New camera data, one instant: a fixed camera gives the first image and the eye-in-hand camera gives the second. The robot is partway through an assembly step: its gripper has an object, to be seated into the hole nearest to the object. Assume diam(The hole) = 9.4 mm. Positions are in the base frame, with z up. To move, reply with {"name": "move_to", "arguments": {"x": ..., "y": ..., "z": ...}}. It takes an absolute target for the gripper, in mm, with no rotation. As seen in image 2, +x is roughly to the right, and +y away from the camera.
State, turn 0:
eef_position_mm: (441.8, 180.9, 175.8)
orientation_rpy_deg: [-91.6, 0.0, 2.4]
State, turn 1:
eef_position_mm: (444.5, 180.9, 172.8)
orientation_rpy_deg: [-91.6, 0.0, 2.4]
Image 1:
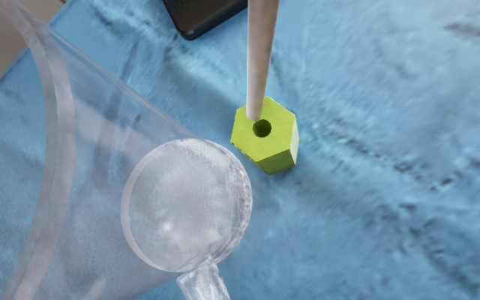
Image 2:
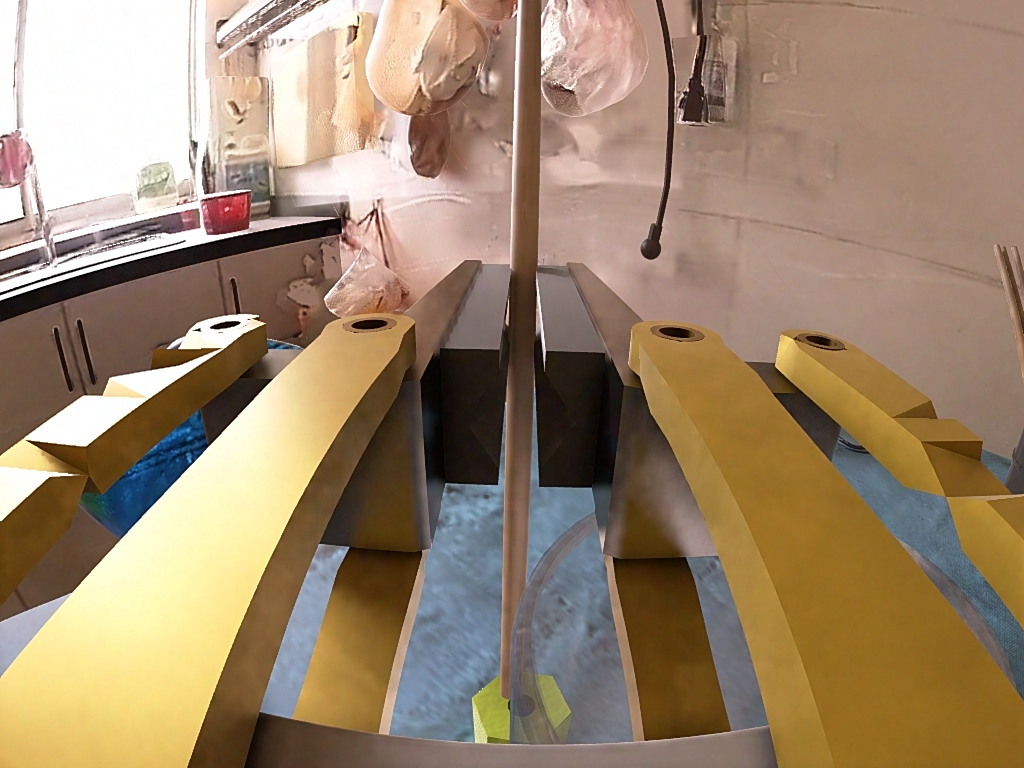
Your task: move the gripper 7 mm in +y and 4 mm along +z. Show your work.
Now at (444.5, 180.9, 172.8)
Move by (0.0, 7.0, 4.0)
x: 444.5 + 0.0 = 444.5
y: 180.9 + 7.0 = 187.9
z: 172.8 + 4.0 = 176.8
Final answer: {"name": "move_to", "arguments": {"x": 444.5, "y": 187.9, "z": 176.8}}
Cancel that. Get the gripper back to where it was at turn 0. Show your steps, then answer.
Now at (444.5, 180.9, 172.8)
Move by (-2.7, 0.0, 3.0)
x: 444.5 - 2.7 = 441.8
y: 180.9 + 0.0 = 180.9
z: 172.8 + 3.0 = 175.8
Final answer: {"name": "move_to", "arguments": {"x": 441.8, "y": 180.9, "z": 175.8}}
